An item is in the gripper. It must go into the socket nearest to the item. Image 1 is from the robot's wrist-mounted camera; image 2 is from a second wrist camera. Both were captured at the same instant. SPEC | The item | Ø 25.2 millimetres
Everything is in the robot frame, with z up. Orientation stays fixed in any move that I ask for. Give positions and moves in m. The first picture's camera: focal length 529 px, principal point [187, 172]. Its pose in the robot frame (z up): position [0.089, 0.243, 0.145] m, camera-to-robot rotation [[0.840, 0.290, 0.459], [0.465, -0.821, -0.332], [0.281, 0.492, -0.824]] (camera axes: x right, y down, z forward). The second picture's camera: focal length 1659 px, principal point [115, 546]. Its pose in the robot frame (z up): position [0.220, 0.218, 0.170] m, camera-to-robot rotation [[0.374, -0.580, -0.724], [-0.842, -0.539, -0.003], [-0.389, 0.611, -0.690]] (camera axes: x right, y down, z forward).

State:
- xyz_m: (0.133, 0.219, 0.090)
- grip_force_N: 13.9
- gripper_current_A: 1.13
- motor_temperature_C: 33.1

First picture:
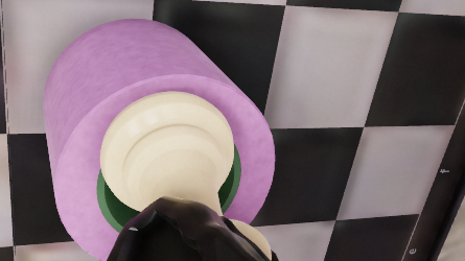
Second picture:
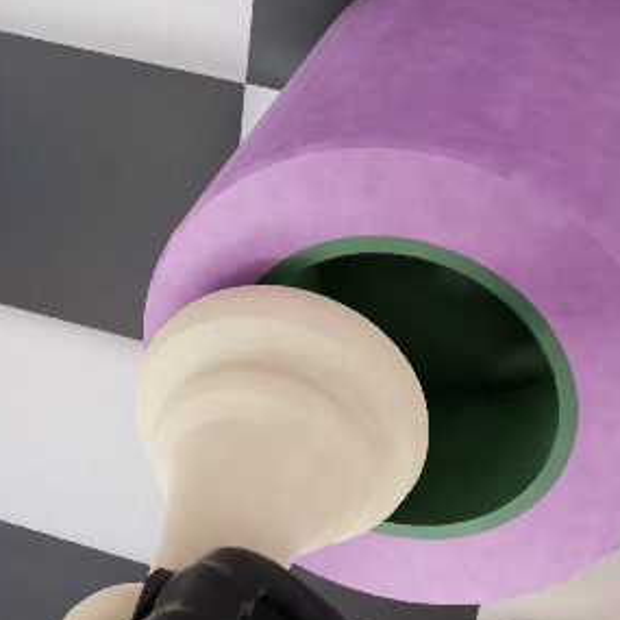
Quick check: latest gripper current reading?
1.13 A
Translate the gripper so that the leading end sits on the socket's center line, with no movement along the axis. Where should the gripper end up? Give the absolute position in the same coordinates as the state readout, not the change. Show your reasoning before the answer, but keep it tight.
Now at (0.133, 0.219, 0.090)
Move by (0.006, -0.007, 0.000)
x: 0.133 + 0.006 = 0.139
y: 0.219 - 0.007 = 0.212
z: 0.090 + 0.000 = 0.090
Answer: (0.139, 0.212, 0.090)
